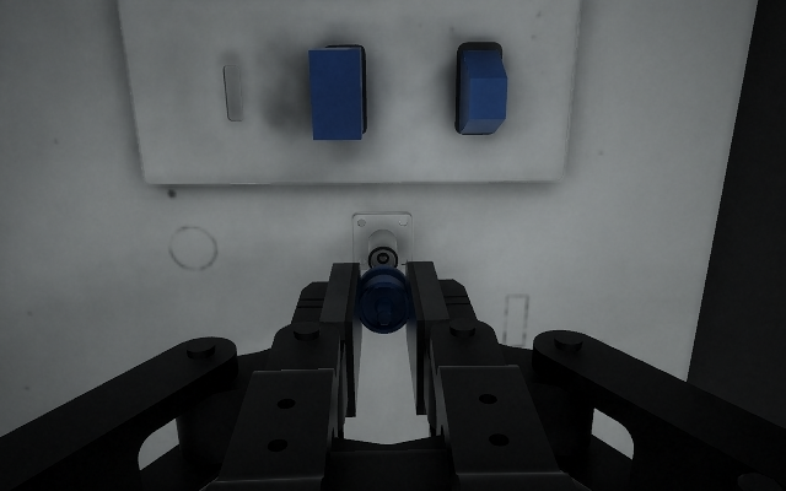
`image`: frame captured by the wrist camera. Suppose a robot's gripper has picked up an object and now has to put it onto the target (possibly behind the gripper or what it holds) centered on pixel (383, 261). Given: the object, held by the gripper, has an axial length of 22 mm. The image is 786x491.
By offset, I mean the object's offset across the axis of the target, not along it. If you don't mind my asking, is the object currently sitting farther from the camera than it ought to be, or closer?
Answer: farther
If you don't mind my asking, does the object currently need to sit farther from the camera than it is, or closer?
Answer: closer
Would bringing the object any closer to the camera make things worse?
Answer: No
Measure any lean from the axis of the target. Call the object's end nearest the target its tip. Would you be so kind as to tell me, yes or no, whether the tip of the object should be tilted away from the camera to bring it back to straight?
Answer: No
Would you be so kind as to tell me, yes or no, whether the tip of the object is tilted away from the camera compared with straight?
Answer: Yes
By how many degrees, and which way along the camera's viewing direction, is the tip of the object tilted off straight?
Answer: 8.0° away from the camera
